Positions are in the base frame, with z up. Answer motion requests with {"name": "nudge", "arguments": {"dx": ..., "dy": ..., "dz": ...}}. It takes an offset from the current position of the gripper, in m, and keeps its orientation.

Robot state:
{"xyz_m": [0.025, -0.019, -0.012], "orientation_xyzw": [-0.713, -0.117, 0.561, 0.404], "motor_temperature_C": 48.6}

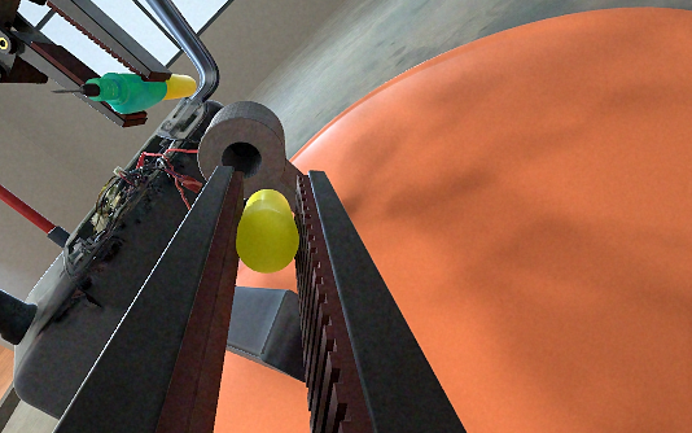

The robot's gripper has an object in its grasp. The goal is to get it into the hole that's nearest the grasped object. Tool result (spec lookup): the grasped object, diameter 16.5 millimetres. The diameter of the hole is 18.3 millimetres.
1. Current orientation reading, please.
[-0.713, -0.117, 0.561, 0.404]

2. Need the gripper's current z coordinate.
-0.012

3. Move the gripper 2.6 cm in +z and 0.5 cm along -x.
{"name": "nudge", "arguments": {"dx": -0.005, "dy": 0.000, "dz": 0.026}}
